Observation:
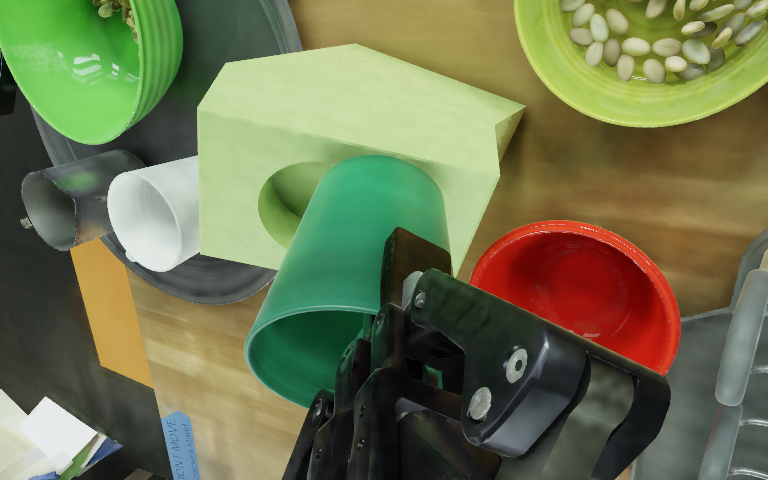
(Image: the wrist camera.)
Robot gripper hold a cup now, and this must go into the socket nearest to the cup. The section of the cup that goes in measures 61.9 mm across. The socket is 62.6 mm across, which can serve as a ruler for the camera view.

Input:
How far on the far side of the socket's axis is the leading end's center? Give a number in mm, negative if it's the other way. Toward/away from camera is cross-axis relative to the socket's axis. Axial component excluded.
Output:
-24.6
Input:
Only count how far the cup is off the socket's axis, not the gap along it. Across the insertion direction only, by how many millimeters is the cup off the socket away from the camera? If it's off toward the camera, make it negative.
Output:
-24.6 mm
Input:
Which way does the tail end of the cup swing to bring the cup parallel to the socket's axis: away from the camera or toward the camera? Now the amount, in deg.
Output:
5 deg toward
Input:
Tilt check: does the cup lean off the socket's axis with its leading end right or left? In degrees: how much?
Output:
0 deg
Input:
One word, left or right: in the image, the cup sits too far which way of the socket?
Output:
right
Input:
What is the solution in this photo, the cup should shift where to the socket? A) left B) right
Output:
A
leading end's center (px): (380, 202)
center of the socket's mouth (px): (323, 215)
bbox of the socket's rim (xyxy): [257, 161, 388, 262]
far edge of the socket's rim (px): (316, 260)
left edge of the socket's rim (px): (257, 202)
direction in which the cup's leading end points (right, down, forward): [0.10, -0.74, 0.66]
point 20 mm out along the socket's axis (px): (315, 244)
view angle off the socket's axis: 42 deg
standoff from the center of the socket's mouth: 11.9 mm
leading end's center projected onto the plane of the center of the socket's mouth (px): (382, 185)
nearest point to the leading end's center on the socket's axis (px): (318, 232)
